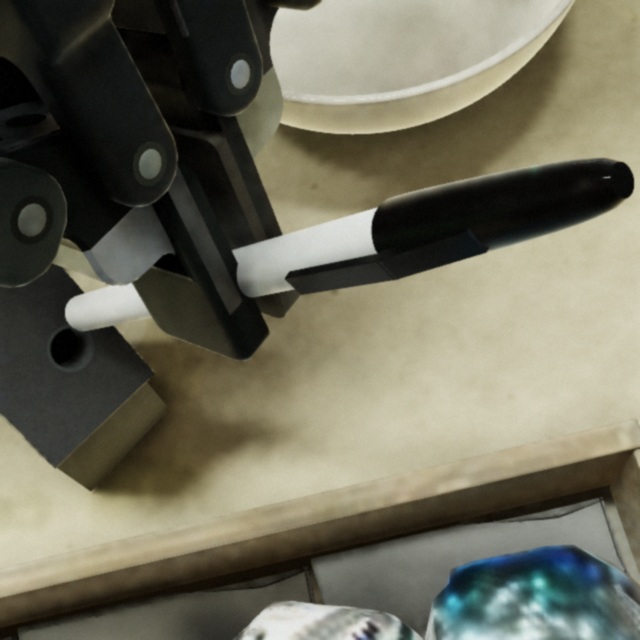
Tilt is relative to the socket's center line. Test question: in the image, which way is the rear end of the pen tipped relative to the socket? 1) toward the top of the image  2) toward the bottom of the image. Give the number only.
1

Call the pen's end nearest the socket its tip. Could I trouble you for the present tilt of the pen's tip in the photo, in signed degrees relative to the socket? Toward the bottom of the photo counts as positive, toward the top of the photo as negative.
+7.9°

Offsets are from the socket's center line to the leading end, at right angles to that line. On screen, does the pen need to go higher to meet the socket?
No

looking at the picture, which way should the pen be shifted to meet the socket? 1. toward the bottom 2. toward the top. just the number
1

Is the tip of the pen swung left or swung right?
It's swung left.
